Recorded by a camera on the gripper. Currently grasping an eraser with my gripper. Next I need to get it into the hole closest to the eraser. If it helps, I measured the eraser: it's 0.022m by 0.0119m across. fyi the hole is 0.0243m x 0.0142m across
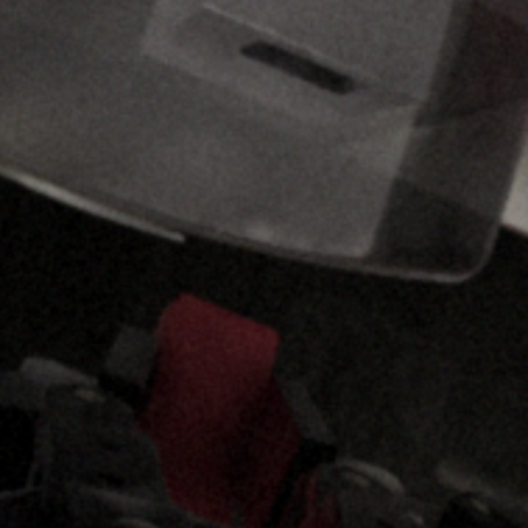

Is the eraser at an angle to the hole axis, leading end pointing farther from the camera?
yes
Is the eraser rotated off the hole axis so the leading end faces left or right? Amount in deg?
3 deg left
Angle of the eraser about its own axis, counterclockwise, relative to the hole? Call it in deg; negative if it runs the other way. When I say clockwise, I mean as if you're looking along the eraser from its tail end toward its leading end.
2
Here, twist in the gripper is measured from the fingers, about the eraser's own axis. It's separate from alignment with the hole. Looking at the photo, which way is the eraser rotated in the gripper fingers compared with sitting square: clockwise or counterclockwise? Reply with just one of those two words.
clockwise
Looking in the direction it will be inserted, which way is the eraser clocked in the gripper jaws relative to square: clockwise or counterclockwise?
Clockwise
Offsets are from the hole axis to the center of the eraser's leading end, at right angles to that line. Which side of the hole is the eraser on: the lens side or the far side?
the far side
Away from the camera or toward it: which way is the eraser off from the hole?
away
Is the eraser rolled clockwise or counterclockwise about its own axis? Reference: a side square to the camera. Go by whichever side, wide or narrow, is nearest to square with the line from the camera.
clockwise
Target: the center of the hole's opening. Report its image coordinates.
(303, 69)
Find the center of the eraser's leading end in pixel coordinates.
(222, 318)
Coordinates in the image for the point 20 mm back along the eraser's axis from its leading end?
(195, 411)
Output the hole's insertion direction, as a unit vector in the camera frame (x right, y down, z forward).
[0.33, -0.92, 0.21]
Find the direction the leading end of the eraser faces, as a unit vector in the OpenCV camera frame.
[0.28, -0.74, 0.62]
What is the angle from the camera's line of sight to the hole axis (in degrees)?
75
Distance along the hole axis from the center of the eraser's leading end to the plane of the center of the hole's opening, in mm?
50.3 mm
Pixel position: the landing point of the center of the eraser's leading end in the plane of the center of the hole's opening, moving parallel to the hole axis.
(301, 79)
